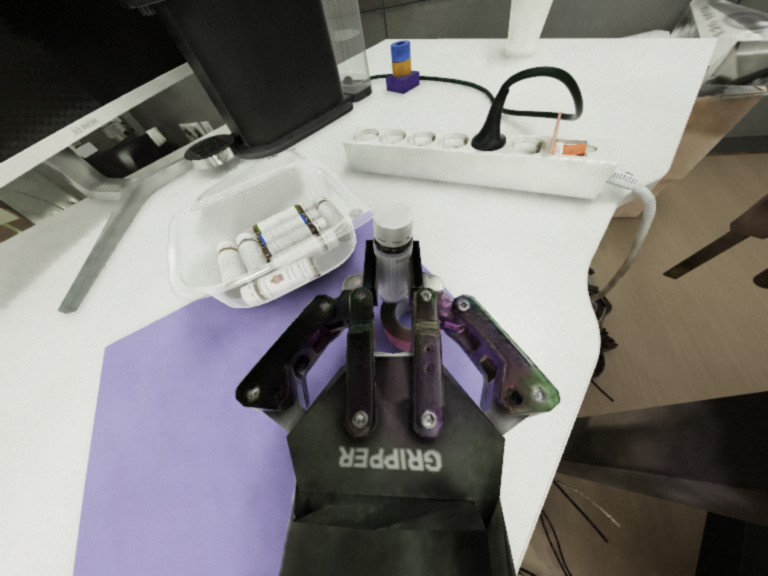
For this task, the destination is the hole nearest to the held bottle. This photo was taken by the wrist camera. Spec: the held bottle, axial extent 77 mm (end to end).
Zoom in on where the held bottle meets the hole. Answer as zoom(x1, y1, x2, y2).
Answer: zoom(290, 190, 470, 370)
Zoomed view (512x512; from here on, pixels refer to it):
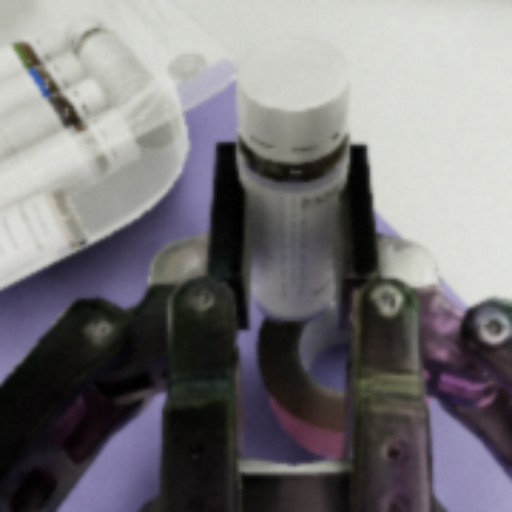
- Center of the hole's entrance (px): [346, 345]
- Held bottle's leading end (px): [292, 291]
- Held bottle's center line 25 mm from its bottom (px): [292, 238]
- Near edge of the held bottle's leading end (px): [297, 327]
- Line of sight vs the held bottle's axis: 32°
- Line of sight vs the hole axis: 27°
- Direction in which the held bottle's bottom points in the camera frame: [0.03, 0.54, 0.84]
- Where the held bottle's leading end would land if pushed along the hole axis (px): [297, 315]
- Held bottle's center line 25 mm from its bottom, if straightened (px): [281, 238]
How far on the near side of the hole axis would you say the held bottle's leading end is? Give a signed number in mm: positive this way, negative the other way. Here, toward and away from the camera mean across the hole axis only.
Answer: -12
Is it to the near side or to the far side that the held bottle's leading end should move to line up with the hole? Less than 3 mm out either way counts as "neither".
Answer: Near side
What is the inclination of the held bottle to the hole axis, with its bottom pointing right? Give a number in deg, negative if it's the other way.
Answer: -6
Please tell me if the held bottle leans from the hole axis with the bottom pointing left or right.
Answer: Left
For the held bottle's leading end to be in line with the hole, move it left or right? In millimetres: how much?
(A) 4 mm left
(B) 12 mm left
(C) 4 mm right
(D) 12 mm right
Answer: D
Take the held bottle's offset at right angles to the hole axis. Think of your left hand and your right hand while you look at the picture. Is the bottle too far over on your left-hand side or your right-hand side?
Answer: It's too far over on the left-hand side.
